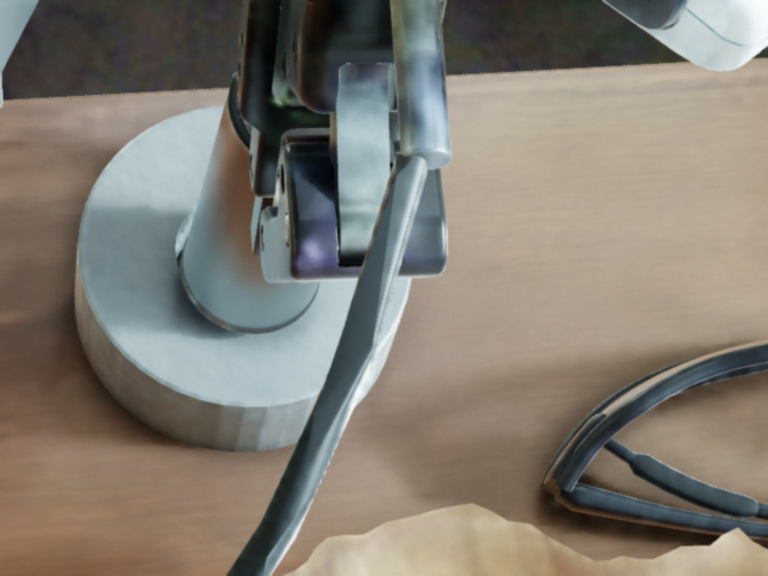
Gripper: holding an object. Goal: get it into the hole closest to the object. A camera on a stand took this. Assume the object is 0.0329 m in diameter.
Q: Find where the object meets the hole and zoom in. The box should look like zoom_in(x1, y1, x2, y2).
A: zoom_in(110, 50, 470, 410)
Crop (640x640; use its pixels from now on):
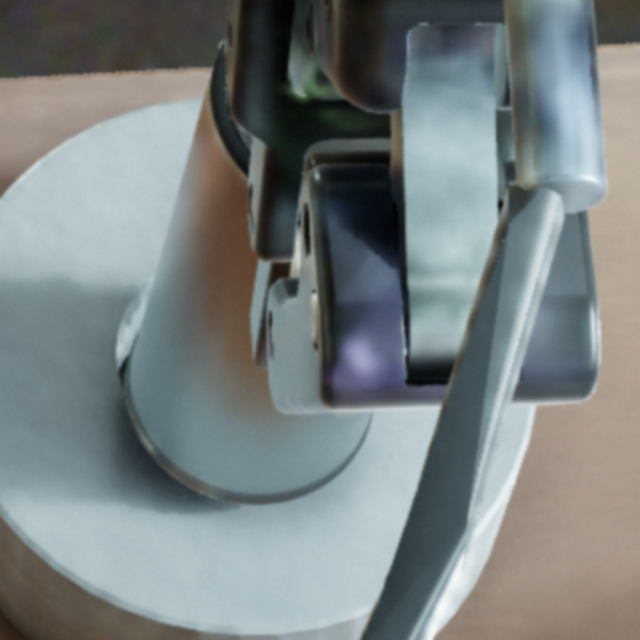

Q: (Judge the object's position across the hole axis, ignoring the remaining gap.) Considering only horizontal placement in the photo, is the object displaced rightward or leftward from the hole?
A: It's displaced rightward.

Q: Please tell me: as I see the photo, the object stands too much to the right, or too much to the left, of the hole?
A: Too much to the right

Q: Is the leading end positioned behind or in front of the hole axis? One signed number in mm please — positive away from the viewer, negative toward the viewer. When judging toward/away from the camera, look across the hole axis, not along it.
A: -7

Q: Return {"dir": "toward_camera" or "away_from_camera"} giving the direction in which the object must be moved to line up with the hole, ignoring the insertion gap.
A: {"dir": "away_from_camera"}
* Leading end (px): (249, 391)
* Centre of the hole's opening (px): (243, 356)
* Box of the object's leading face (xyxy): [124, 279, 372, 506]
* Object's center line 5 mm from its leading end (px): (254, 375)
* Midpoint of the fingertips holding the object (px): (326, 205)
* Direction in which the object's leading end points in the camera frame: [-0.19, 0.42, 0.89]
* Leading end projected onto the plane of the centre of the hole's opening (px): (246, 405)
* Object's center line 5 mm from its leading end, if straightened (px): (252, 375)
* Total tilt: 3 degrees
